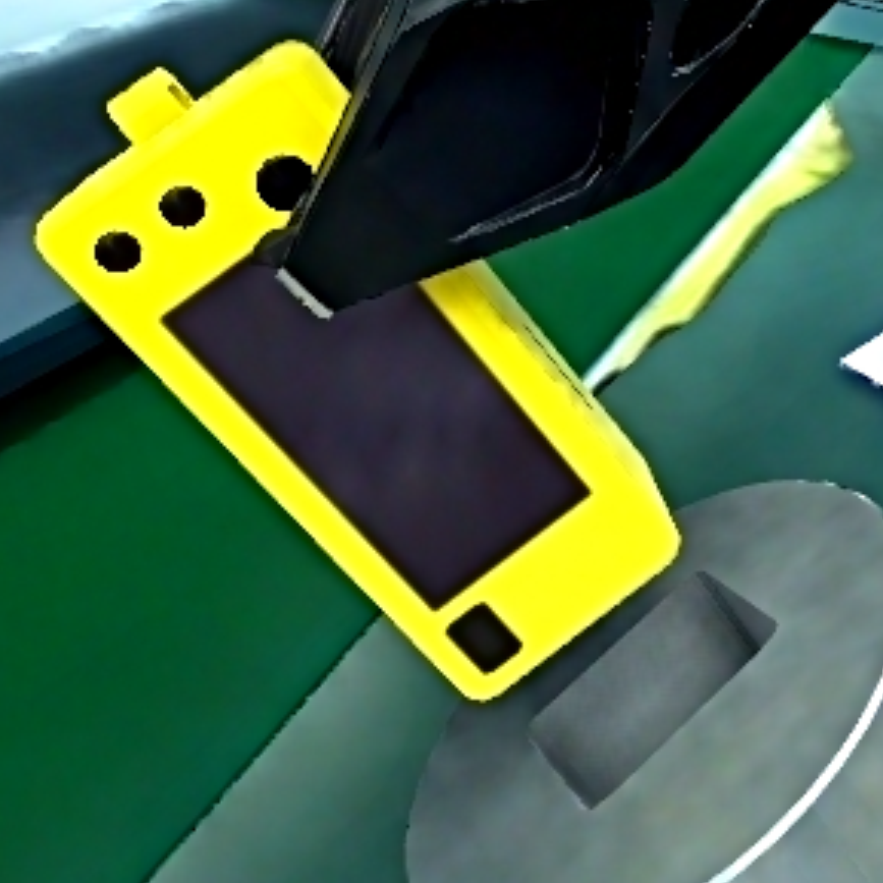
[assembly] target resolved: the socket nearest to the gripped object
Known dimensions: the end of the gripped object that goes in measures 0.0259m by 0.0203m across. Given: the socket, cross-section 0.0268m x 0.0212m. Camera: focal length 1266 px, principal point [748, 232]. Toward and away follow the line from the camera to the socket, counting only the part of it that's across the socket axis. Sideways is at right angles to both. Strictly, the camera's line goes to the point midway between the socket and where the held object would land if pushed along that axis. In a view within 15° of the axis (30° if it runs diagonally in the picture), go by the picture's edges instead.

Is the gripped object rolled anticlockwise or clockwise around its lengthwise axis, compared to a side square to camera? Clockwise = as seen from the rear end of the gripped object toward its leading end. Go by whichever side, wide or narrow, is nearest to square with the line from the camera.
clockwise

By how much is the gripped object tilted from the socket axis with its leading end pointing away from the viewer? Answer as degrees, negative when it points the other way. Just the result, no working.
+0.7

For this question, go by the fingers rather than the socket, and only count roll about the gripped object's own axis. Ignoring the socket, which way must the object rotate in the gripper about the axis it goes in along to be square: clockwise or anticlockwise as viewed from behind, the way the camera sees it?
anticlockwise

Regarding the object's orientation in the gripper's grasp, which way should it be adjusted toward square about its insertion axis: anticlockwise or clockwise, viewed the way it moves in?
Anticlockwise

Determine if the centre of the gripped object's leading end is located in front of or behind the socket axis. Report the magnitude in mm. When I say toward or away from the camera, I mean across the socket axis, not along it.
in front, 0.1 mm

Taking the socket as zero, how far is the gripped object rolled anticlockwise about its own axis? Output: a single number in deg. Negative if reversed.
-15.2

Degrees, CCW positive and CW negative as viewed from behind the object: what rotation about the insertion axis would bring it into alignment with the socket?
15.2°
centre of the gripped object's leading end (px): [573, 583]
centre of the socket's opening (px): [648, 680]
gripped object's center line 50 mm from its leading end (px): [252, 216]
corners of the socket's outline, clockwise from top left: [522, 729], [699, 567], [784, 627], [587, 818]
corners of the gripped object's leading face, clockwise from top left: [469, 609], [652, 471], [691, 554], [481, 715]
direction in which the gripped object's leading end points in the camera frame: [0.54, 0.77, 0.34]
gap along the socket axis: 14.8 mm
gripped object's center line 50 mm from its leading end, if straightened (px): [276, 197]
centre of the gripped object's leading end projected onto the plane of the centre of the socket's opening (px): [648, 681]
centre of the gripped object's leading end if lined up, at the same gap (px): [574, 582]
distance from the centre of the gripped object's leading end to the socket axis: 0.1 mm
